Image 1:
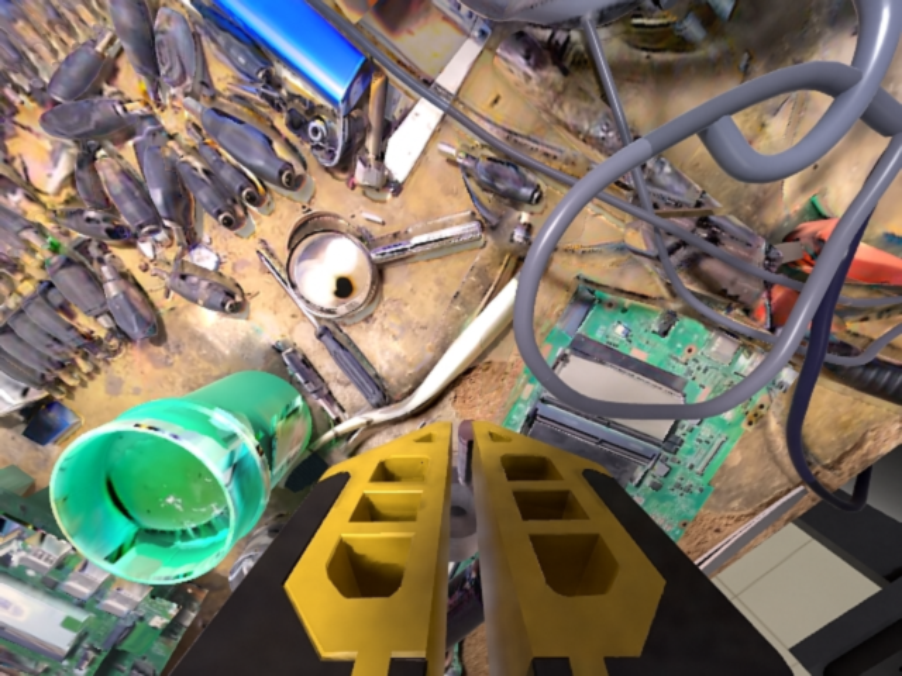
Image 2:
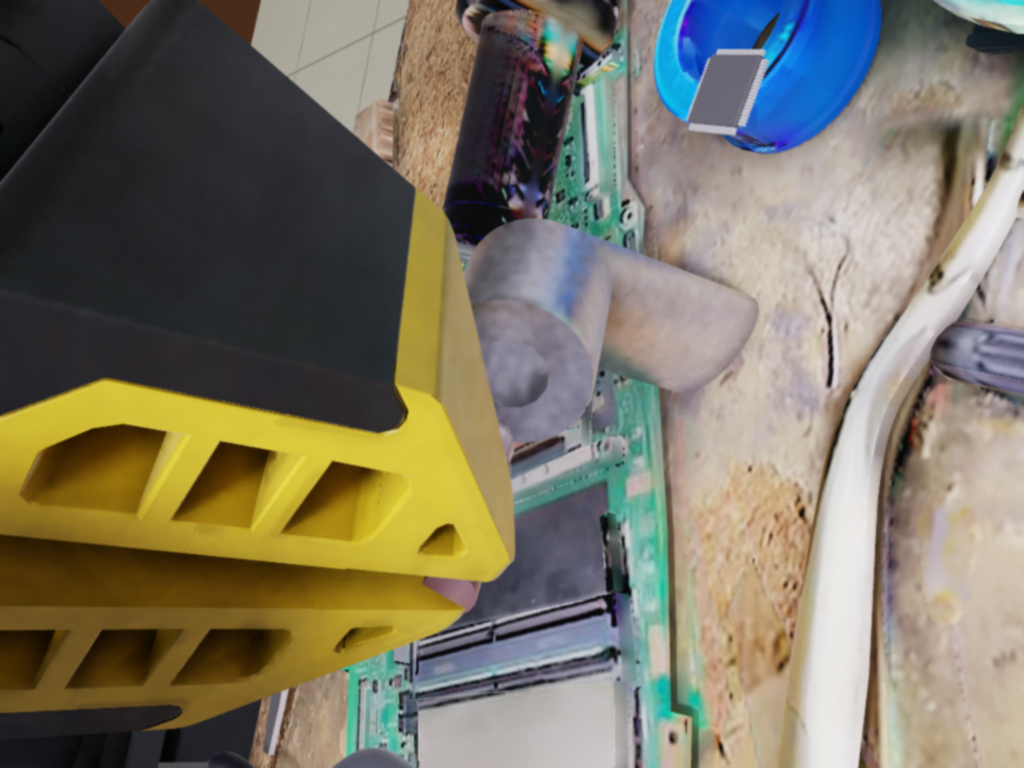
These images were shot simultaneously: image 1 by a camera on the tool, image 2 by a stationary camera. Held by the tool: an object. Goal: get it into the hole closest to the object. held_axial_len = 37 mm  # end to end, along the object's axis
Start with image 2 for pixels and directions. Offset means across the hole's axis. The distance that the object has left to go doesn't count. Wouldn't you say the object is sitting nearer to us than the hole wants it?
No
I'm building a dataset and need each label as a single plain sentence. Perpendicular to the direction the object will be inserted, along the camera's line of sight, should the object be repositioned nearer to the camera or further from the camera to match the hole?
It should be repositioned nearer to the camera.
